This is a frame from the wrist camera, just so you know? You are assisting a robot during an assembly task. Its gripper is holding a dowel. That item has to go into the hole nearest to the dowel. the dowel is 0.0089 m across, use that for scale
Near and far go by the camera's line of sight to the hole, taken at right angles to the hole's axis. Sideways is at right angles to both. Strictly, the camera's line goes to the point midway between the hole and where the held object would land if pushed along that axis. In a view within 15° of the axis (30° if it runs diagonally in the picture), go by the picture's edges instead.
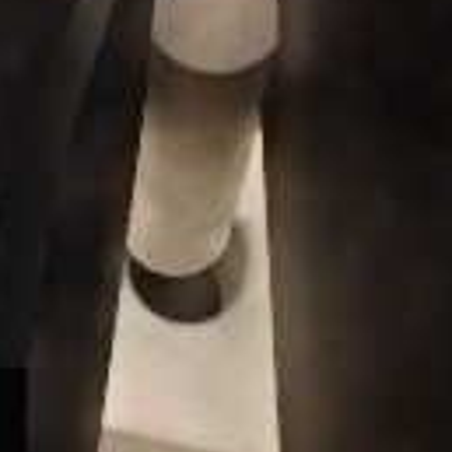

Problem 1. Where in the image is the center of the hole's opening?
(188, 260)

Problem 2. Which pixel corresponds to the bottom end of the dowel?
(176, 223)

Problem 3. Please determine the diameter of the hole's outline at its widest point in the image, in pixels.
126 px

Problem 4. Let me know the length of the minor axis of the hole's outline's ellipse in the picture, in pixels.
122 px

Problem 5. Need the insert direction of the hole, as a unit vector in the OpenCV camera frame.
[-0.16, 0.44, 0.88]

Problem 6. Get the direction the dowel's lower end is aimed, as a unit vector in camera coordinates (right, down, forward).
[-0.09, 0.45, 0.89]

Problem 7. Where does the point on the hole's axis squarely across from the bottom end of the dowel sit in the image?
(191, 255)

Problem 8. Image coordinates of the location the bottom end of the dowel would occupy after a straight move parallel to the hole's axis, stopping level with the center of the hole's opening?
(173, 228)

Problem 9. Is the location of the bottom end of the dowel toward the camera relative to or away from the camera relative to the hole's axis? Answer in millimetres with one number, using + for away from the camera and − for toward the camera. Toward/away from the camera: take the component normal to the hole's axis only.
+1.8

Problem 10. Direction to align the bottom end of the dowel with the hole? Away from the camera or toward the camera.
toward

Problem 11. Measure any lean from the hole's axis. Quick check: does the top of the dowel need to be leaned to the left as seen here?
No.

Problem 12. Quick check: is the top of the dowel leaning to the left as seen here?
Yes.

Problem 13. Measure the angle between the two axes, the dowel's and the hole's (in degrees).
4 degrees
